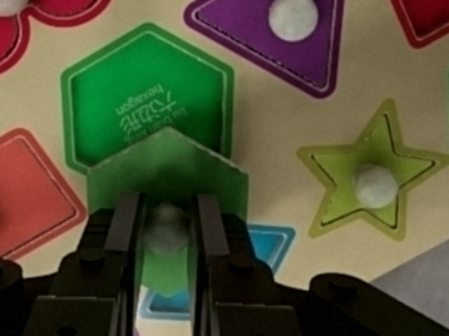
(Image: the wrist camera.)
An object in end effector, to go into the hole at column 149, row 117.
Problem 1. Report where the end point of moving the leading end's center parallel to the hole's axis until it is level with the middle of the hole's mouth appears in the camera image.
(161, 183)

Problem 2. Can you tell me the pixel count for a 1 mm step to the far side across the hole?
3.2

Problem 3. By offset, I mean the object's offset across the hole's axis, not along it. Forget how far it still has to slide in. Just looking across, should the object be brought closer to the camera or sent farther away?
closer

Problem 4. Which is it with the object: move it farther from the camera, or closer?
Move it closer to the camera, 22 mm.

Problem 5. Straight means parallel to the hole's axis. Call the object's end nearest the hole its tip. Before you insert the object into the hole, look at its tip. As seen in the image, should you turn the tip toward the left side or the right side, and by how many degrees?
The left side, 5.7 degrees

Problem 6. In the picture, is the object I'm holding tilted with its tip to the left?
No

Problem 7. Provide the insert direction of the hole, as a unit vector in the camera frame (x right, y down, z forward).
[-0.10, -0.32, 0.94]

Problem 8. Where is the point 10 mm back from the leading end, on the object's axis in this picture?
(166, 228)

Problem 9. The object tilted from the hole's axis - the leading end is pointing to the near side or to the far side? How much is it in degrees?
far side, 4.7°

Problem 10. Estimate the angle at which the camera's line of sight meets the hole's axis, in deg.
20.4°

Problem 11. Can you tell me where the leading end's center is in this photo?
(167, 212)
